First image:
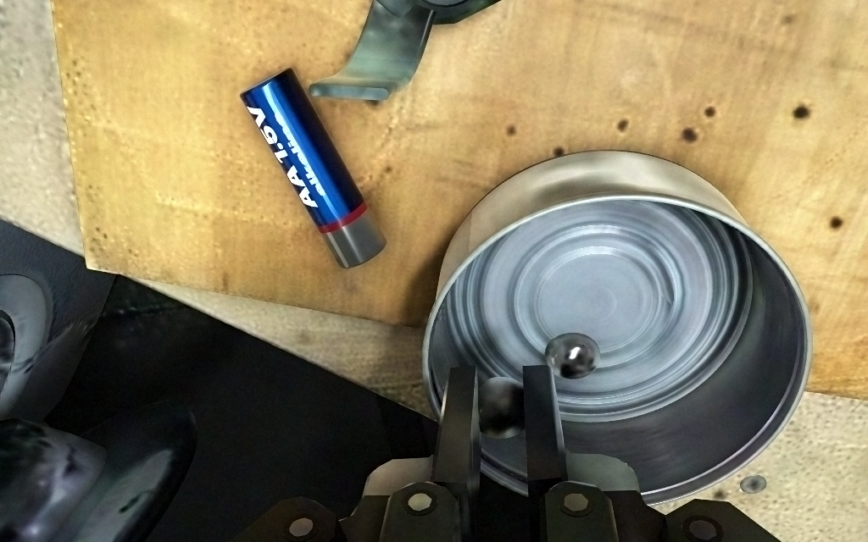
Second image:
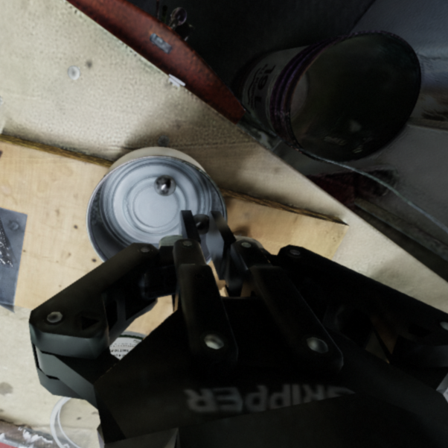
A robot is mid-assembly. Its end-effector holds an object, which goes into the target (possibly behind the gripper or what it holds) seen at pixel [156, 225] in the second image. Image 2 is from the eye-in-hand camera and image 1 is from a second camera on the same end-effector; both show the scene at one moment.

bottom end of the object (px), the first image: (500, 405)
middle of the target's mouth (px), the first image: (610, 371)
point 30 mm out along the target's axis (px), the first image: (632, 462)
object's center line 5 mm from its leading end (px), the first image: (500, 415)
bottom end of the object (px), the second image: (199, 223)
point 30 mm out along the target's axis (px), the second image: (156, 251)
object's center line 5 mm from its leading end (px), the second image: (200, 228)
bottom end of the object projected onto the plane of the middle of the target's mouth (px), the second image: (197, 219)
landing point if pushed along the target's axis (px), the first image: (500, 390)
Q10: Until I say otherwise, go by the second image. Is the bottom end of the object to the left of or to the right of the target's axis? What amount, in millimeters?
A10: right, 25 mm
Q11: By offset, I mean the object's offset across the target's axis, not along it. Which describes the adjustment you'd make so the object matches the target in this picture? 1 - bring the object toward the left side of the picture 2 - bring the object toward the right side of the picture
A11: 1
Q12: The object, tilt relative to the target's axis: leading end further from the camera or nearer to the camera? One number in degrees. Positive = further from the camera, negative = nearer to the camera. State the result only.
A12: -11
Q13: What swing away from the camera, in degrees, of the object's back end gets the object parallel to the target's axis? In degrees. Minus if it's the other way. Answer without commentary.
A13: -11
